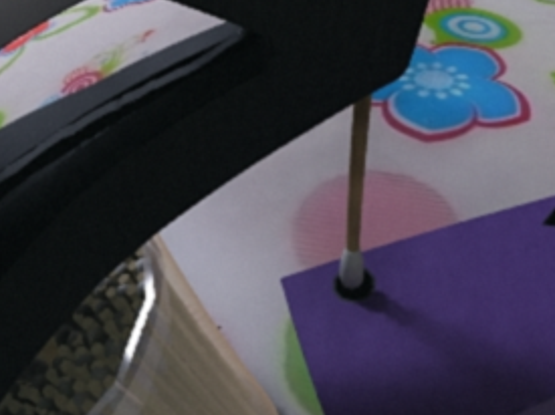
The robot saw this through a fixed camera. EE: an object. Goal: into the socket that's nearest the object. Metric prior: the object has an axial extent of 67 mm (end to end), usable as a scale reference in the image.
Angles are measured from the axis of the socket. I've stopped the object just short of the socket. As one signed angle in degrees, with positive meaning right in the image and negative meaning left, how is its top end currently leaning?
7°
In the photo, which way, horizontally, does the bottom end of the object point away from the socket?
Left
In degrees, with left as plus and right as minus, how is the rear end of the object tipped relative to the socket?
-7°
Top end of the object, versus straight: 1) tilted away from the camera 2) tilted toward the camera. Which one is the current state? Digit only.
1
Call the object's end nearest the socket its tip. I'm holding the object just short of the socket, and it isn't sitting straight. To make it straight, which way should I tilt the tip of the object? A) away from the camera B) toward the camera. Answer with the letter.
A
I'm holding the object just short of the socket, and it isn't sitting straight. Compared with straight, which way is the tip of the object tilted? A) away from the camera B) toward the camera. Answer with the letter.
B
